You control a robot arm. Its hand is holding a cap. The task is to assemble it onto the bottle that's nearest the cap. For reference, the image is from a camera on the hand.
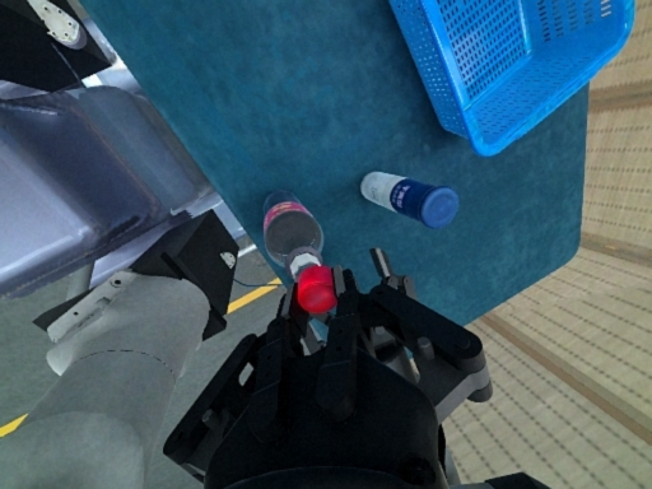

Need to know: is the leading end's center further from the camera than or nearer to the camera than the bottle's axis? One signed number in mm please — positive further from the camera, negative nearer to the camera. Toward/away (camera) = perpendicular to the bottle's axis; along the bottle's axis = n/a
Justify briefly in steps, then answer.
Leading end at x=318, y=281, bottle at x=308, y=275
Gap along the axis ≈ 6.3 mm
Pushed straight on, it lands at x=316, y=277
Its miss has a component of 4.6 px further from the camera
Scale that way ≈ 1.1 px/mm
Offset = 4.6 / 1.1 = 4.2 mm
Answer: +4.2
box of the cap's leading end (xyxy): [298, 265, 337, 295]
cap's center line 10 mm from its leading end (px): x=318, y=290
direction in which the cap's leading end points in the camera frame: [-0.07, -0.51, 0.86]
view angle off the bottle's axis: 31°
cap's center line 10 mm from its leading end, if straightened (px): x=321, y=288
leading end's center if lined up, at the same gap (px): x=310, y=279
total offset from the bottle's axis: 6.5 mm
